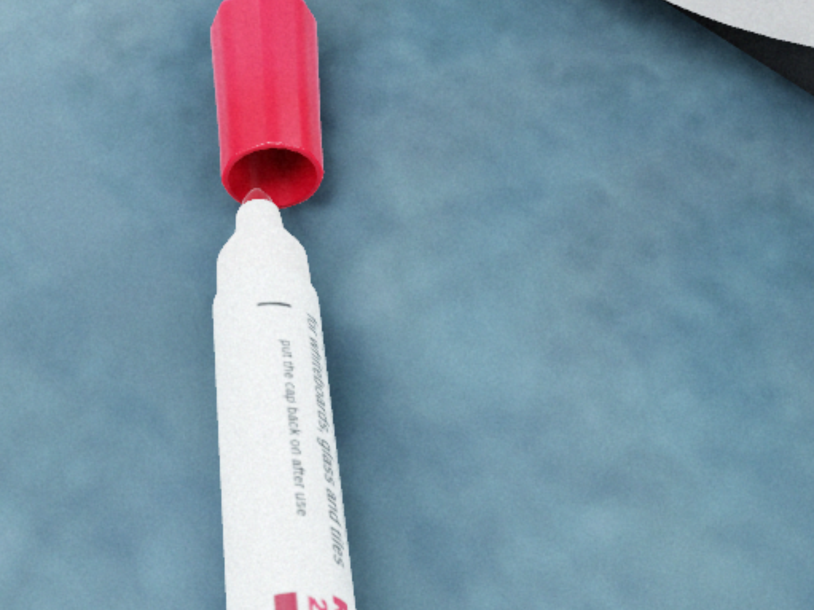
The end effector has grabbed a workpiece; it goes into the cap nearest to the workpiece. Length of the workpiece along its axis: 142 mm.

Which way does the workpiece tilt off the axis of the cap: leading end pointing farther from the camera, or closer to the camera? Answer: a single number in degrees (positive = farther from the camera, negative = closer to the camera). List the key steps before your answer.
If it were straight, the workpiece would be seen about 50° from end-on
It's seen about 36° from end-on
Its back end leans 50 - 36 = 14° closer to the camera, so its leading end points farther from the camera
So: 14
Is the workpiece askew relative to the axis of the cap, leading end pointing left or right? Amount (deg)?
Left, 1°
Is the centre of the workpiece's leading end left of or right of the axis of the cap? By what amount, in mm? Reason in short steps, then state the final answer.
Leading end at [256, 192], cap at [272, 178]
Gap along the axis ≈ 2.5 mm
Pushed straight in, it lands at [255, 179]
Its miss has a component of 17.1 px left
Scale that way ≈ 6.68 px/mm
Offset = 17.1 / 6.68 = 2.6 mm
So: Left, 2.6 mm
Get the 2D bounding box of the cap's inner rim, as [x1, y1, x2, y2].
[228, 148, 316, 206]
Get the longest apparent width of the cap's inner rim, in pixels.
89 px
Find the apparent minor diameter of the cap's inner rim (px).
58 px
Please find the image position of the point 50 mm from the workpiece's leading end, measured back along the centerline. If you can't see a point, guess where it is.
[276, 429]
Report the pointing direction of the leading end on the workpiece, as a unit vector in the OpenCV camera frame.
[-0.06, -0.71, 0.70]
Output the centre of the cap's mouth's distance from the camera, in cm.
23.4 cm
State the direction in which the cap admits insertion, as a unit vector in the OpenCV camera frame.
[-0.05, -0.86, 0.51]
